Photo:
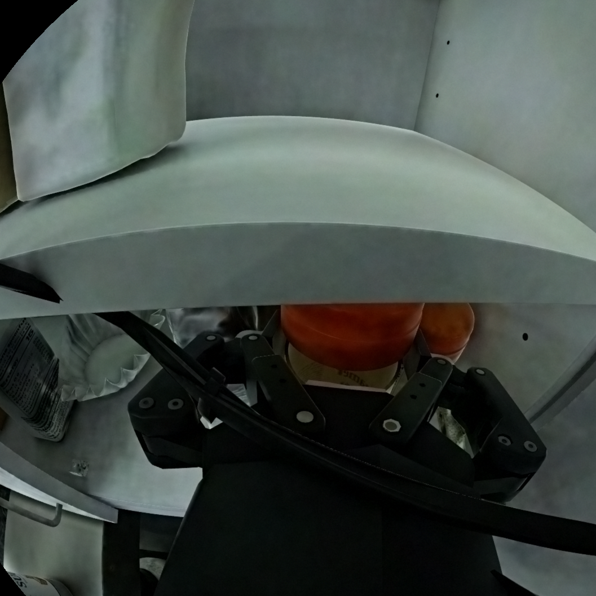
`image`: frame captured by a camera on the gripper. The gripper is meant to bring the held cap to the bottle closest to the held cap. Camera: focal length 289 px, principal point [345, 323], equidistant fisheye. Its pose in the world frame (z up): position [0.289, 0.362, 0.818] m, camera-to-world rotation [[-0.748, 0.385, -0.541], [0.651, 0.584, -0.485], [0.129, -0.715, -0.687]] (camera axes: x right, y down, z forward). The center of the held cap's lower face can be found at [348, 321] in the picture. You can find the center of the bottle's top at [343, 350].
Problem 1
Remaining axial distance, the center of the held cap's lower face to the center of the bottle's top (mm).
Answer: 16.3 mm
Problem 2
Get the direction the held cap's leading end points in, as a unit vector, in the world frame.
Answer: [0.09, 0.08, -0.99]
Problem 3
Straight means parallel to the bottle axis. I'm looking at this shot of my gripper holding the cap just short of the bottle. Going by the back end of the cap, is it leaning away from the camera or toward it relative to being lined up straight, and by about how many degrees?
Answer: Away from the camera, 7°
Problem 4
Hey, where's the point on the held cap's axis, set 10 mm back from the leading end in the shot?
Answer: [350, 306]
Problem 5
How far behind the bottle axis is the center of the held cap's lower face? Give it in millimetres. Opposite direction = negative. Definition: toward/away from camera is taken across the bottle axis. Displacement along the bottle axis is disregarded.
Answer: 6.9
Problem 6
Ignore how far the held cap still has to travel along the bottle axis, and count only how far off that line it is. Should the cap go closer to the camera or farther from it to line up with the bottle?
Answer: Closer
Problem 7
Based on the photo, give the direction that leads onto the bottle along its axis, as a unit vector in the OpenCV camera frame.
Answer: [-0.13, 0.71, 0.69]
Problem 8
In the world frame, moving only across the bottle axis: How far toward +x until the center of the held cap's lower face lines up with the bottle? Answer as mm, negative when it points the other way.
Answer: 4.9
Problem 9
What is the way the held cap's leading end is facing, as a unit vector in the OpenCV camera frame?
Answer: [-0.14, 0.79, 0.60]
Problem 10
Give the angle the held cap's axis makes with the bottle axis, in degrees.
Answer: 7°
